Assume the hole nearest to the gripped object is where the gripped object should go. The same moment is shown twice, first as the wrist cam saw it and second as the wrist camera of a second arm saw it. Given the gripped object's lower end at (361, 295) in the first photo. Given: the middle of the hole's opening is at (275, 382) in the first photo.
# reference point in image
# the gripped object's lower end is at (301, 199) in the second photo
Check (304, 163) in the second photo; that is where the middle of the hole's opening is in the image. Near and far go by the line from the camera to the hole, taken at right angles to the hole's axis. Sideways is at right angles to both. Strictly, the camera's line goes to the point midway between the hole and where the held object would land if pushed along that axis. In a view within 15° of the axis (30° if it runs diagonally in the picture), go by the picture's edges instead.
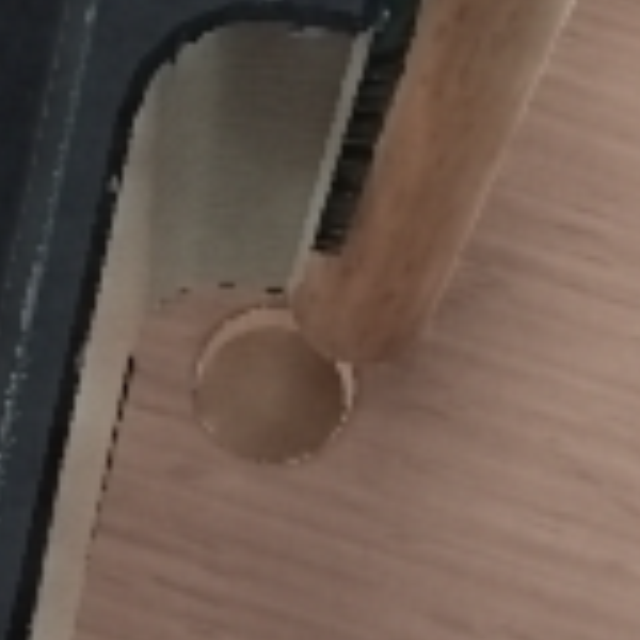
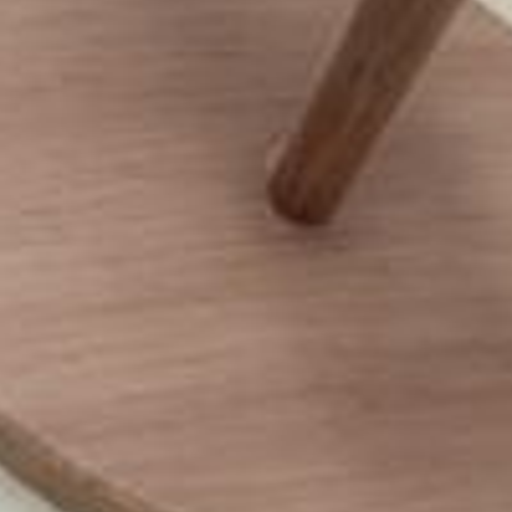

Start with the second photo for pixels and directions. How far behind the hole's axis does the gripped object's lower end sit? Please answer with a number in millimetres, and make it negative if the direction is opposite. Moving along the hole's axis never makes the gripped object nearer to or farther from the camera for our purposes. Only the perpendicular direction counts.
-9.5
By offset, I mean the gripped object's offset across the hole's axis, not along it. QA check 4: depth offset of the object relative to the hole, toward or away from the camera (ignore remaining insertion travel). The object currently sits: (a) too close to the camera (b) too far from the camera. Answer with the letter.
a
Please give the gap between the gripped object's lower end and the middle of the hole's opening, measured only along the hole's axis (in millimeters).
1.5 mm
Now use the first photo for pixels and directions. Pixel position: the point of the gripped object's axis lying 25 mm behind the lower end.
(392, 206)
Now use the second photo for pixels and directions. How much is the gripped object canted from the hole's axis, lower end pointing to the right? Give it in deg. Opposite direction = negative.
-3
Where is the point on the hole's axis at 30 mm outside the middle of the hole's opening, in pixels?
(356, 38)
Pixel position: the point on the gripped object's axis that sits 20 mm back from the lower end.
(341, 126)
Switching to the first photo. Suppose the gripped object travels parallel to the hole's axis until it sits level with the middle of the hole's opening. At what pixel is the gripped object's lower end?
(359, 298)
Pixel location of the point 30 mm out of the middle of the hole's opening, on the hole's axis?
(290, 317)
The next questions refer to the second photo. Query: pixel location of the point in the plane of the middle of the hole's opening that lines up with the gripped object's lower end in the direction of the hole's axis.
(298, 204)
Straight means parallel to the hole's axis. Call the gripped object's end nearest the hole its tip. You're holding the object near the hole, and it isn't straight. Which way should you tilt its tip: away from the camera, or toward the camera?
toward
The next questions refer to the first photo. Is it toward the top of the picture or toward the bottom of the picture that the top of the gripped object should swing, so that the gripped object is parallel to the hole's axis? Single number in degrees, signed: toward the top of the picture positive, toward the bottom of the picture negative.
-4
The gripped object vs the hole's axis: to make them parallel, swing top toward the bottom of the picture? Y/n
Yes
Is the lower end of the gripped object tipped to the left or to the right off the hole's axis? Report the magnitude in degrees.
Left, 1°
